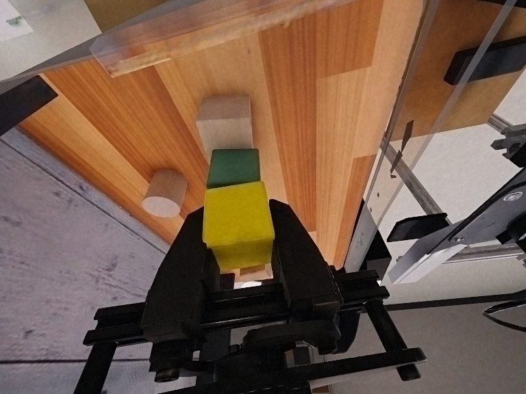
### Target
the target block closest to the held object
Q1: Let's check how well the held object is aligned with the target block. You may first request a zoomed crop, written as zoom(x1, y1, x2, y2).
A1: zoom(180, 140, 320, 280)
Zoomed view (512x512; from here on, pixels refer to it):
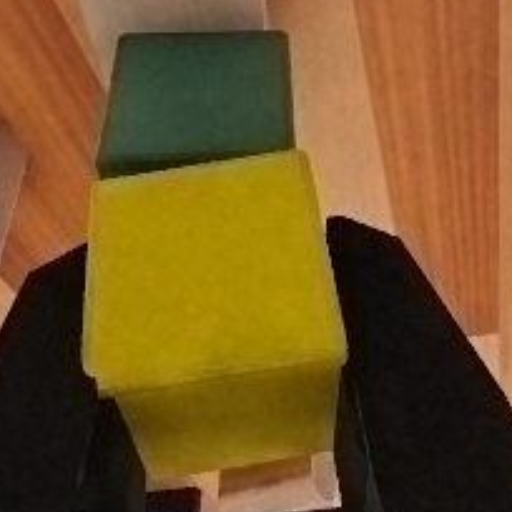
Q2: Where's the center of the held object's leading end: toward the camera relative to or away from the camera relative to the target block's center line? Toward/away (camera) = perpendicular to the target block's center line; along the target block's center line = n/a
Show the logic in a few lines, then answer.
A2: Leading end at [217, 225], target block at [204, 225]
Gap along the axis ≈ 3.2 mm
Pushed straight on, it lands at [218, 208]
Its miss has a component of 18.1 px toward the camera
Scale that way ≈ 4.21 px/mm
Offset = 18.1 / 4.21 = 4.3 mm
=> Toward
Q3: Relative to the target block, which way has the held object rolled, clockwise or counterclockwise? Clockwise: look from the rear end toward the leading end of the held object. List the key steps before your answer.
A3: Across its leading end, its midline runs from [119, 241] to [315, 209]
Matched to the target block, that would run from [116, 235] to [315, 215]
So it's rolled about 5° counterclockwise
=> Counterclockwise
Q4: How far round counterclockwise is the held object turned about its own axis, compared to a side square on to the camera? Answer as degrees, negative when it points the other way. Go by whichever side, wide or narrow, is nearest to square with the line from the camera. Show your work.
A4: Across its leading end, its midline runs from [119, 241] to [315, 209]
Square to the camera, that would run from [116, 233] to [315, 217]
So it's rolled about 7° counterclockwise
=> 7
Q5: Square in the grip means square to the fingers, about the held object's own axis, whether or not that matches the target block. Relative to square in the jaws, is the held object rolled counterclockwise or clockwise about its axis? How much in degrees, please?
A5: Counterclockwise, 6°
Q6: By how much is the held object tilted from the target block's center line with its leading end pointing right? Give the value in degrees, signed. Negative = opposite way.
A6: -5
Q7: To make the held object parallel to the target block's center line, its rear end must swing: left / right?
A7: Left
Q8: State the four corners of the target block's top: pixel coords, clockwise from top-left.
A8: [90, 164], [297, 158], [296, 275], [128, 281]
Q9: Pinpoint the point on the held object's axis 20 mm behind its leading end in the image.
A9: [227, 347]
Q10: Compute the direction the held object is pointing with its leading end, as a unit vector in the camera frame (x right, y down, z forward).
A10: [-0.14, -0.76, 0.63]
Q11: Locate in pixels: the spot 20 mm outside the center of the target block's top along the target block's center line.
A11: [198, 342]
